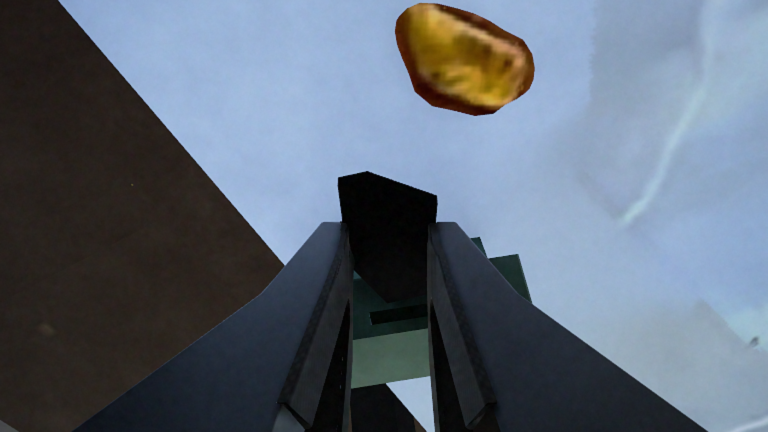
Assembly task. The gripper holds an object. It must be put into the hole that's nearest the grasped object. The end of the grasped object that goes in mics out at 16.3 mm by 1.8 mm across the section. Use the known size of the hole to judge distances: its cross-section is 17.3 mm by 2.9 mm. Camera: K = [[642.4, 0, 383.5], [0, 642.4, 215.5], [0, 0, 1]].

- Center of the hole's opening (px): (410, 312)
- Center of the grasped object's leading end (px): (400, 298)
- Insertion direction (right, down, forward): [0.07, 0.53, 0.84]
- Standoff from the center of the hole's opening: 3 mm
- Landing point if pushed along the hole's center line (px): (401, 304)
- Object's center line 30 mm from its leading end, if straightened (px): (391, 222)

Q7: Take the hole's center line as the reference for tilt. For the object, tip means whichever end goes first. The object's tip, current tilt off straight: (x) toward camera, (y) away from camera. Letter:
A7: x

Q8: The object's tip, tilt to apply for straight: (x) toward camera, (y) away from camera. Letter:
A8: y

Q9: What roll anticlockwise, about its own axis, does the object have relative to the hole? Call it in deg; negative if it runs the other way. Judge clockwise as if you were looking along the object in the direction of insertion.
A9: -7

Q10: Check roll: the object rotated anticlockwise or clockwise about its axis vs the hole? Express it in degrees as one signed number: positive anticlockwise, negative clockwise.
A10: -7

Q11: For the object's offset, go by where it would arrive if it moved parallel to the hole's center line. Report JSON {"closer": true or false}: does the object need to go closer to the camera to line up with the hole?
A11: {"closer": true}

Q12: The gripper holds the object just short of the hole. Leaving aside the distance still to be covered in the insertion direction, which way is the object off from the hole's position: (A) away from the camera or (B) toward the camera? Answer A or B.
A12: A

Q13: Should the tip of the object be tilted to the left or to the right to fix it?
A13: The tip should be tilted to the left.

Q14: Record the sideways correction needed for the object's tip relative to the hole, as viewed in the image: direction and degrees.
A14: Left, 4°
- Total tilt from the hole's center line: 9 degrees
